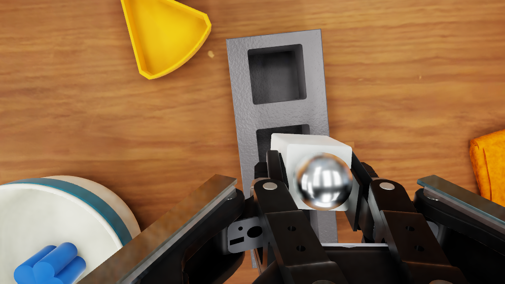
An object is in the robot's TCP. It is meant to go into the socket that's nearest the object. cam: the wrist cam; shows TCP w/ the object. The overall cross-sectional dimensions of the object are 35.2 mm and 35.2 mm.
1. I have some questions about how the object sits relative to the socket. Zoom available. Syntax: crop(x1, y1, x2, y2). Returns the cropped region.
crop(210, 80, 370, 240)
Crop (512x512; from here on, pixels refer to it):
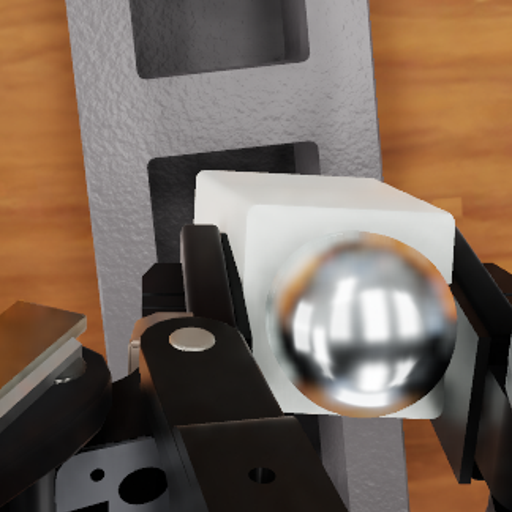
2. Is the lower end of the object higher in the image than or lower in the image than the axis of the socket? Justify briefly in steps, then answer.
Leading end at (282, 265), socket at (240, 233)
Gap along the axis ≈ 20.9 mm
Pushed straight in, it lands at (267, 246)
Its miss has a component of 12.9 px down in the image
Scale that way ≈ 4.67 px/mm
Offset = 12.9 / 4.67 = 2.8 mm
=> Lower
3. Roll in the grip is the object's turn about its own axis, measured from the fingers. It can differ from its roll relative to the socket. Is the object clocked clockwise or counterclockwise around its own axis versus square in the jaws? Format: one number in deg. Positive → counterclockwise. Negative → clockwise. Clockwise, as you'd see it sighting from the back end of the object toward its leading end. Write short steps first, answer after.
Across its leading end, its midline runs from (277, 355) to (288, 173)
Square in the fingers, that would run from (281, 355) to (284, 173)
So it's rolled about 3° clockwise
=> -3
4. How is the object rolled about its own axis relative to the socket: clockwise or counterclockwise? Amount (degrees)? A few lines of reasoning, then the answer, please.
Across its leading end, its midline runs from (277, 355) to (288, 173)
Matched to the socket, that would run from (292, 355) to (273, 174)
So it's rolled about 9° clockwise
=> Clockwise, 9°
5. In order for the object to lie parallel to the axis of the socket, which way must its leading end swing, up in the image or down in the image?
Up
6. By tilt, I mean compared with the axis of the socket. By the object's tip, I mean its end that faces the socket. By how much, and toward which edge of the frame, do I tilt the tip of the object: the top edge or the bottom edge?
5° toward the top edge
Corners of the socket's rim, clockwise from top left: (146, 158), (317, 139), (332, 307), (164, 325)
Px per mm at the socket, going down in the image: 4.7
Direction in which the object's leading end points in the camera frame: [-0.01, -0.05, 1.00]
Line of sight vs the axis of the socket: 11°
